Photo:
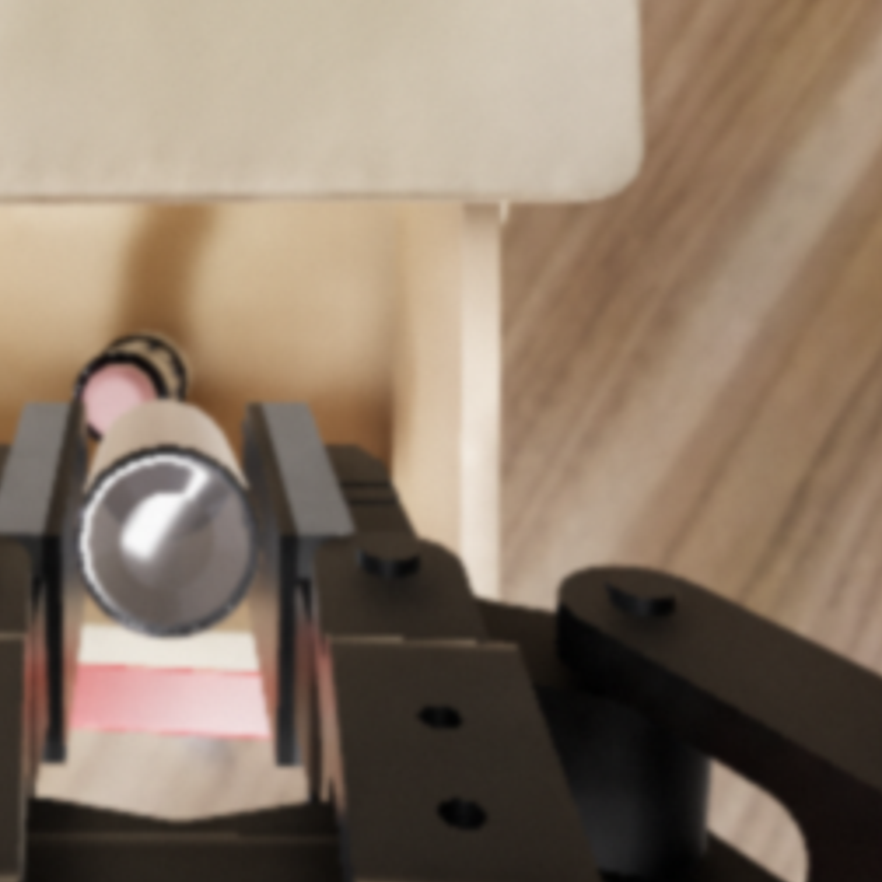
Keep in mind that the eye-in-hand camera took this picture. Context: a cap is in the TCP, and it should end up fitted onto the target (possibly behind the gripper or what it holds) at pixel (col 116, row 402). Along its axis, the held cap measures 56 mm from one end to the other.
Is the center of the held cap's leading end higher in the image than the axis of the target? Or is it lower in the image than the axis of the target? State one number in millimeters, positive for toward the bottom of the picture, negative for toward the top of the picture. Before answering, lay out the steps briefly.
Leading end at (163, 469), target at (116, 402)
Gap along the axis ≈ 31.1 mm
Pushed straight on, it lands at (176, 446)
Its miss has a component of 43.4 px toward the bottom of the picture
Scale that way ≈ 6.42 px/mm
Offset = 43.4 / 6.42 = 6.8 mm
So: +6.8
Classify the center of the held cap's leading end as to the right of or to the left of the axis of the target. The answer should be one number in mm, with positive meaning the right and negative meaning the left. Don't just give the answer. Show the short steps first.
Leading end at (163, 469), target at (116, 402)
Gap along the axis ≈ 31.1 mm
Pushed straight on, it lands at (176, 446)
Its miss has a component of 59.1 px to the right
Scale that way ≈ 6.34 px/mm
Offset = 59.1 / 6.34 = 9.3 mm
So: +9.3
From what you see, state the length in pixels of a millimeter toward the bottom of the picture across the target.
6.4
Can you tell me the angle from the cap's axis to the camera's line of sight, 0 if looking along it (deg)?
7°
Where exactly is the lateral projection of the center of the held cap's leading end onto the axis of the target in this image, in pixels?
(95, 418)
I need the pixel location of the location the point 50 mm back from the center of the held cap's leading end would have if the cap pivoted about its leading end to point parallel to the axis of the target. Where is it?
(133, 527)
